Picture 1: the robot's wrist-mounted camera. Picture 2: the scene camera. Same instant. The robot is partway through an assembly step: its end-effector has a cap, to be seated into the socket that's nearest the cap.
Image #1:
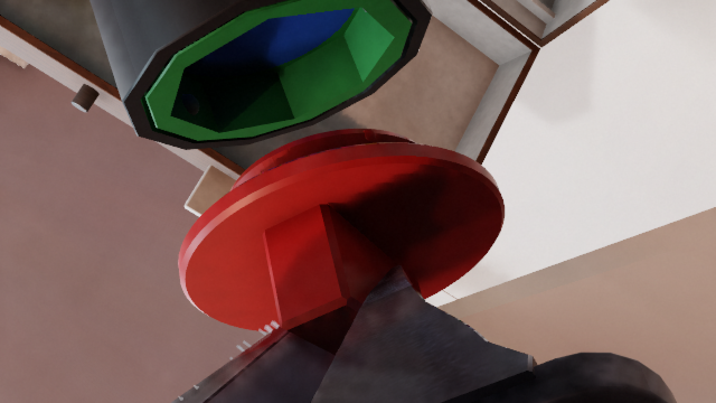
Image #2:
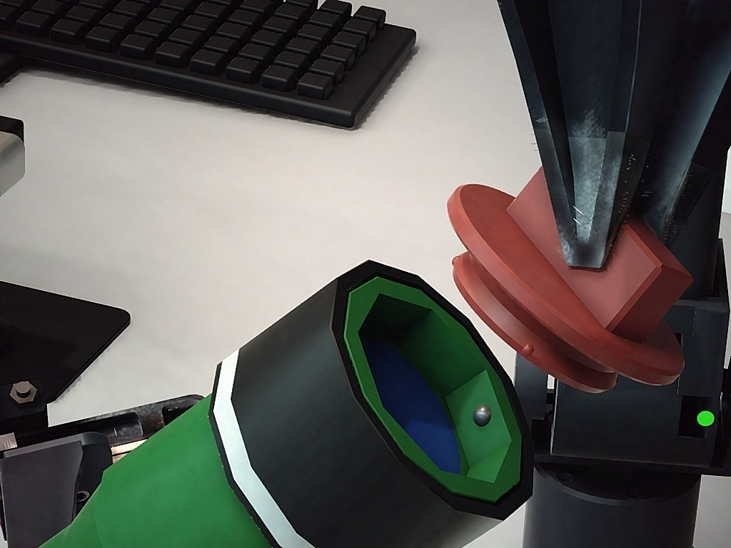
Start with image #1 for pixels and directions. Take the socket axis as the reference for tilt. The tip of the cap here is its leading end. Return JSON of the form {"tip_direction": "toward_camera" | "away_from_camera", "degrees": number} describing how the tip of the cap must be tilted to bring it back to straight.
{"tip_direction": "toward_camera", "degrees": 18}
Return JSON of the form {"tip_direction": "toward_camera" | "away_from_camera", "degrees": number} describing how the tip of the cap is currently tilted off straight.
{"tip_direction": "away_from_camera", "degrees": 18}
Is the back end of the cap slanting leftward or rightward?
It slants leftward.
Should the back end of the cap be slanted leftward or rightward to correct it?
It should be slanted rightward.
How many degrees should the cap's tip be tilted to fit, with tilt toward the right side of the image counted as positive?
-5°
